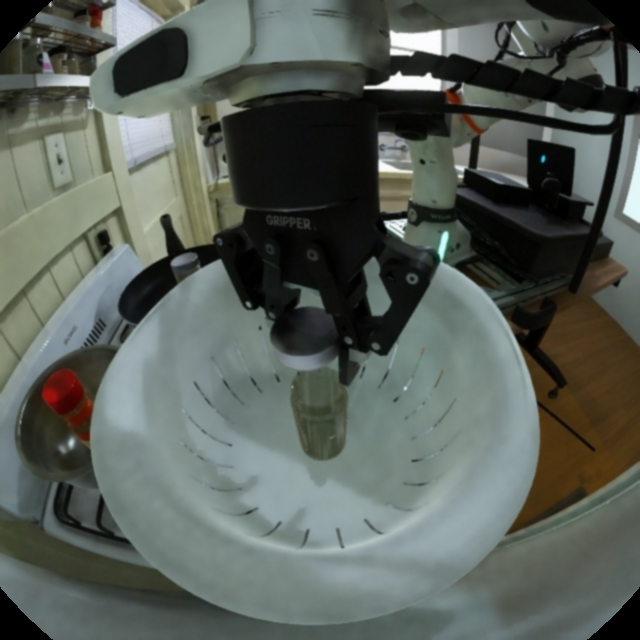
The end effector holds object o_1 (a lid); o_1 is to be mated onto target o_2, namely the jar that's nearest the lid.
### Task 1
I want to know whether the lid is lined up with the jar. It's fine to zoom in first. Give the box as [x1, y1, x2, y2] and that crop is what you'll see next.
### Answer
[240, 310, 380, 450]
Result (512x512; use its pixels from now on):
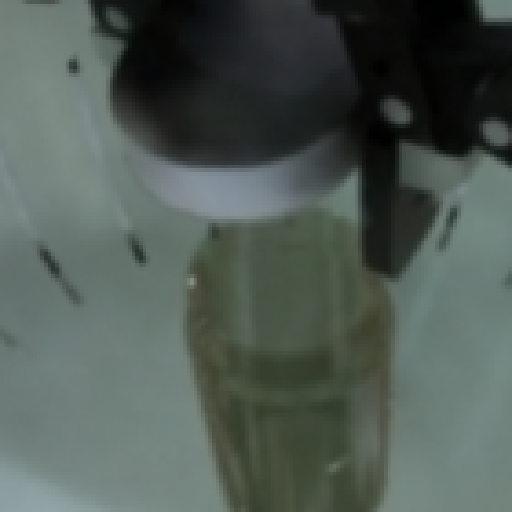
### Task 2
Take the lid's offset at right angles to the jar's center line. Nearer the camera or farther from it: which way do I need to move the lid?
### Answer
Nearer the camera.
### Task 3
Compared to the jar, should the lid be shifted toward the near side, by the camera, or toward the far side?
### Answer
Toward the near side, 8.1 mm.
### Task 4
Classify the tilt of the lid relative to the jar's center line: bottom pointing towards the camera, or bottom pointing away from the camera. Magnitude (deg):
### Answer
3 degrees away
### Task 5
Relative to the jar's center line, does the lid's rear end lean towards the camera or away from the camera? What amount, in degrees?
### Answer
3 degrees towards
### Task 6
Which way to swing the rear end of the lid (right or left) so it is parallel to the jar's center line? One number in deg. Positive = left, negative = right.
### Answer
-3
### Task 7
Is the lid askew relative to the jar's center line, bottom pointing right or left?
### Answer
Right
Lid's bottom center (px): [247, 124]
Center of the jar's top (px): [285, 276]
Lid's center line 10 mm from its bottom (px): [240, 84]
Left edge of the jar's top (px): [185, 285]
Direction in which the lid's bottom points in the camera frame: [0.10, 0.74, 0.67]
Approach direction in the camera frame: [0.05, 0.77, 0.63]
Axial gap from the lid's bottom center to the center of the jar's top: 33.9 mm
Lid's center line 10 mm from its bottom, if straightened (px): [243, 82]
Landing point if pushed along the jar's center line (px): [261, 246]
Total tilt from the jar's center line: 4 degrees
